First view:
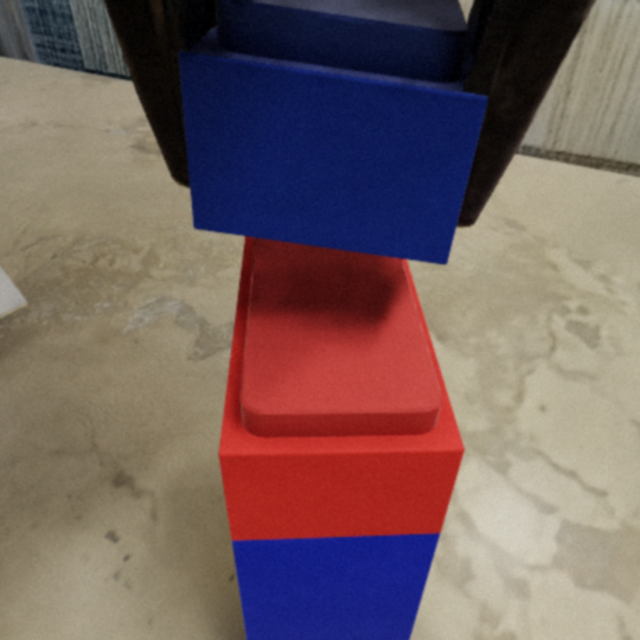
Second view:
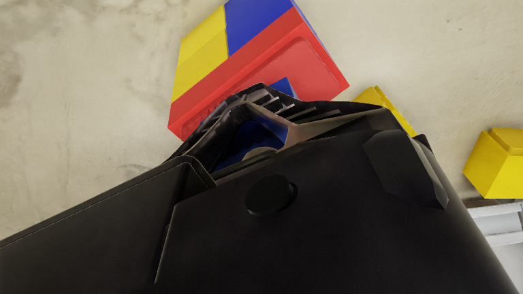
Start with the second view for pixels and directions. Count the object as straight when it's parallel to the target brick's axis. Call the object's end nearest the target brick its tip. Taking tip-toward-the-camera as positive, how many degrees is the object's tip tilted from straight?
-3 degrees
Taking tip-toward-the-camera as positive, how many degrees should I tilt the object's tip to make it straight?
3 degrees
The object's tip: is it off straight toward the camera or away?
Away, by 3°.
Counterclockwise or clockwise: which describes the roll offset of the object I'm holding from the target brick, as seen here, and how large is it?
Clockwise, 10°.
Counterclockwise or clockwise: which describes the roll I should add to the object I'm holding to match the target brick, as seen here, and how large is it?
Counterclockwise, 10°.
